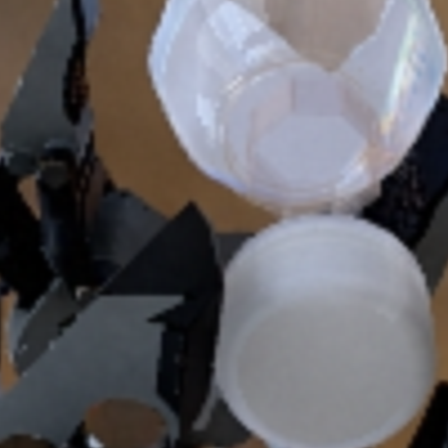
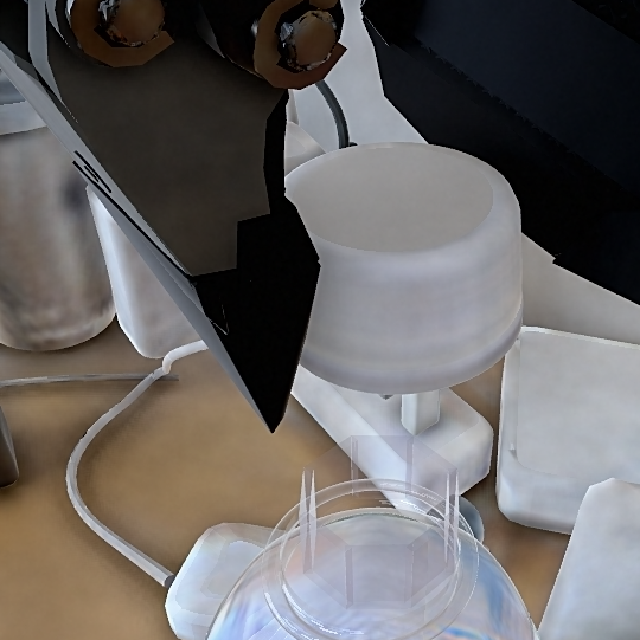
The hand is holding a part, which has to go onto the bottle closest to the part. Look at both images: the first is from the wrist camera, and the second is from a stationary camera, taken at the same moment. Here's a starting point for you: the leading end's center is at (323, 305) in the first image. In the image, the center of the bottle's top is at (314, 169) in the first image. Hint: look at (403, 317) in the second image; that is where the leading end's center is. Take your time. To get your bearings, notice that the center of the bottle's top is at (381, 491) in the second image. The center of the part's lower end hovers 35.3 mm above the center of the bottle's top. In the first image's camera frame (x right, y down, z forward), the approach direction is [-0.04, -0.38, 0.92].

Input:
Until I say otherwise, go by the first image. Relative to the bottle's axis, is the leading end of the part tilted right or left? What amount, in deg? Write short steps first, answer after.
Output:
Leading end at (323, 305)
10 mm back along its center line: (324, 343)
If it were straight, that would be at (325, 348)
The difference has a component of 0.7 px left
At about 7.45 px/mm, that's 0.7 / 7.45 = 0.1 mm
Its tail end leans asin(0.1 / 10) = 1° that way, so its leading end points right
Answer: 1° right
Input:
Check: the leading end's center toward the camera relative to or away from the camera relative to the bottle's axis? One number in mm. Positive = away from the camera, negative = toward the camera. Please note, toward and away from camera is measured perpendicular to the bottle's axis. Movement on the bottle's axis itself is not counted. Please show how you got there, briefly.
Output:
The first image: leading end at (323, 305), bottle at (314, 169)
The second image: leading end at (403, 317), bottle at (381, 491)
Let g be the gap along the axis, d the offset away from the first image's camera, and s the offset to the right in the first image
s ≈ 0.3 mm
In the first image it looks 19.6 mm out along the axis: 0.48 g + 0.88 d = 19.6
In the second image it looks 21.6 mm out along the axis: 0.65 g - 0.49 d + 0.58 s = 21.6
Solving: g = 35.3 mm, d = 3.0 mm
Answer: 3.0
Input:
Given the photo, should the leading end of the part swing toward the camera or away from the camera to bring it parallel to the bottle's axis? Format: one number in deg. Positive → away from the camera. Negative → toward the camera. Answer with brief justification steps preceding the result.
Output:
Leading end at (323, 305)
10 mm back along its center line: (324, 343)
If it were straight, that would be at (325, 348)
The difference has a component of 5.2 px toward the camera
At about 5.81 px/mm, that's 5.2 / 5.81 = 0.9 mm
Its tail end leans asin(0.9 / 10) = 5° that way, so its leading end points away from the camera
Answer: -5
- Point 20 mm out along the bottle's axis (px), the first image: (317, 231)
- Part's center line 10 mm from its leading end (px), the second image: (398, 250)
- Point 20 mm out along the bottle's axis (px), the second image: (381, 394)
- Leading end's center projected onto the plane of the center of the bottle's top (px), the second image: (398, 500)
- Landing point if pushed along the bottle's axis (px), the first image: (317, 185)
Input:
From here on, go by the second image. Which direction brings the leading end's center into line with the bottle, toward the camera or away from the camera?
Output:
Away
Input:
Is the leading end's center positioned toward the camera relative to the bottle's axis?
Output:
Yes
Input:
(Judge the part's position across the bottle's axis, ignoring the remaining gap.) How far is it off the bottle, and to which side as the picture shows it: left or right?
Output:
2.6 mm to the right
